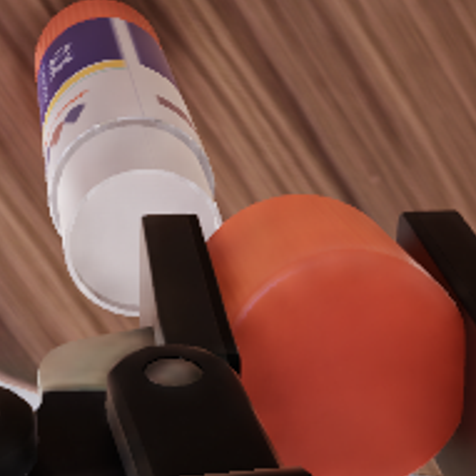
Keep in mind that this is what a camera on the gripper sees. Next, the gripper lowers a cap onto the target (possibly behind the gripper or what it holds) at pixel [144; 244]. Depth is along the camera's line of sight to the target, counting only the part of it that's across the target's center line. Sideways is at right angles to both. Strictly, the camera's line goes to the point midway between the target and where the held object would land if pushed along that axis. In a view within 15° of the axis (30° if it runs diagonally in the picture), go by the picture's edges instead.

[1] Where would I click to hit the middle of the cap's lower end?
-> [295, 302]
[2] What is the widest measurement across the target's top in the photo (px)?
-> 161 px
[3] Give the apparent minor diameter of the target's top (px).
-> 146 px
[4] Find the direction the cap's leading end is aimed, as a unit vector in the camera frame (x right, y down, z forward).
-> [-0.01, -0.19, 0.98]
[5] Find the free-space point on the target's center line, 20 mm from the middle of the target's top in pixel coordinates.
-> [159, 305]
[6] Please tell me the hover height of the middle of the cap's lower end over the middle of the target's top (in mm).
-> 38 mm
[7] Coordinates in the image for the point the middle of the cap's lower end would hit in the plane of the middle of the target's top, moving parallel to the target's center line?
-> [242, 187]
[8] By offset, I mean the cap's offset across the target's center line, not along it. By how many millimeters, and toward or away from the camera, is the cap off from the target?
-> 4 mm toward the camera.
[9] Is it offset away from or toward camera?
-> Toward
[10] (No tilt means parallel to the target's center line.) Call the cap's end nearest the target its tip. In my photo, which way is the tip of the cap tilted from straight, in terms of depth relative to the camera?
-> Away from the camera
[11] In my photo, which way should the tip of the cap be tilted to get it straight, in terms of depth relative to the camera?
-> Toward the camera
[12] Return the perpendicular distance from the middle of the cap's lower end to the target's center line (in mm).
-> 17 mm
